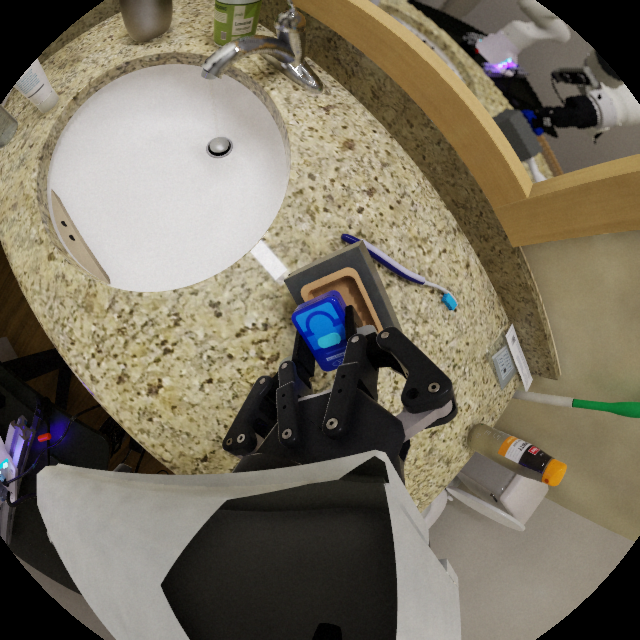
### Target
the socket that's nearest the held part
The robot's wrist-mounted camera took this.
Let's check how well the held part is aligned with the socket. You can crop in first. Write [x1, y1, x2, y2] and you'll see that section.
[270, 240, 410, 380]
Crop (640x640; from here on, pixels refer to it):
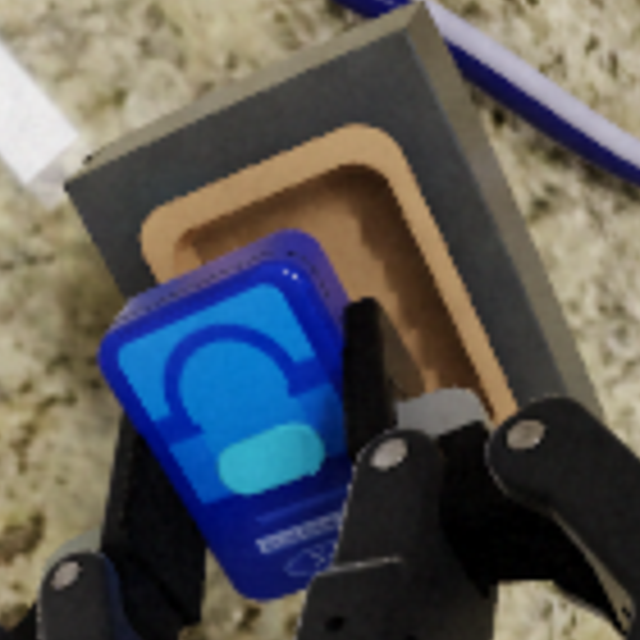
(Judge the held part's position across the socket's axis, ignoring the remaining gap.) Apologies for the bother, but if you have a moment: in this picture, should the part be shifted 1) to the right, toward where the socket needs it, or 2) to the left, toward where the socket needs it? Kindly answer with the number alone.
1
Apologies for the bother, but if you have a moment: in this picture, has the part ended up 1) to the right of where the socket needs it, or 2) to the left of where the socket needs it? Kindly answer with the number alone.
2
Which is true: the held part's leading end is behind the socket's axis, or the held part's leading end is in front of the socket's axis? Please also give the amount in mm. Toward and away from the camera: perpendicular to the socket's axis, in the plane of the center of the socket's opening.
behind, 5.2 mm
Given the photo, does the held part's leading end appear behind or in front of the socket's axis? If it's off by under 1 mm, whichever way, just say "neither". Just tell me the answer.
behind
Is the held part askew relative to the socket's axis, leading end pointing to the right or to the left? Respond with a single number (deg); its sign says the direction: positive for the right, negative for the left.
-3
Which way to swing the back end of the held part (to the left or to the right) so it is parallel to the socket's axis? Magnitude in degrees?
left, 3°
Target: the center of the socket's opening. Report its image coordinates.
(337, 344)
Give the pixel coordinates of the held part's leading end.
(284, 397)
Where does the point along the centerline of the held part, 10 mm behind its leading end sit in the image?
(275, 424)
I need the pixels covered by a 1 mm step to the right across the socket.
5.5
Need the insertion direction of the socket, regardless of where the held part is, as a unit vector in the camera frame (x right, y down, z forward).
[0.24, -0.43, 0.87]
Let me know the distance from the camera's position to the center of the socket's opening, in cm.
22.3 cm
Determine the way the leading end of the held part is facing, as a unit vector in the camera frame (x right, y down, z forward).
[0.19, -0.43, 0.88]
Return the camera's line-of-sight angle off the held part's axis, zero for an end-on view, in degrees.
28°
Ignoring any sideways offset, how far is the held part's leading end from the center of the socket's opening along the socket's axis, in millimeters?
16.6 mm
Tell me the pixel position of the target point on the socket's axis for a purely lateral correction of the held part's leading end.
(321, 384)
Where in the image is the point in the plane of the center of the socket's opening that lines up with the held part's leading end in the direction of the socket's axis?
(302, 356)
